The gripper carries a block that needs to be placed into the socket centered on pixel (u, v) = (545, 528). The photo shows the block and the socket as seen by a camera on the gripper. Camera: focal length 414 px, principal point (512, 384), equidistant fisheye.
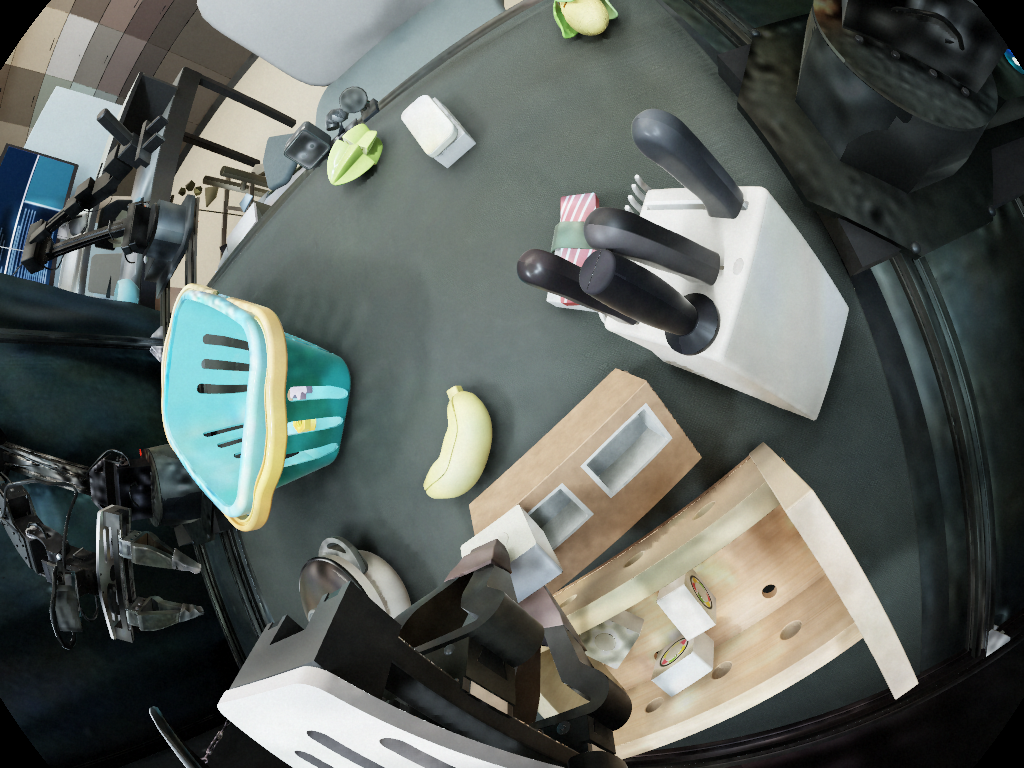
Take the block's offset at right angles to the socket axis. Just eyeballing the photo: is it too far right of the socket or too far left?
It's too far left.

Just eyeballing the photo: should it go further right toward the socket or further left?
It should go further right.

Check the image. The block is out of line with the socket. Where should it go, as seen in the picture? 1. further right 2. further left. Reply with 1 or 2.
1

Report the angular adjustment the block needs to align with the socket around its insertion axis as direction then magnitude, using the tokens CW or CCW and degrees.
CCW 5.5
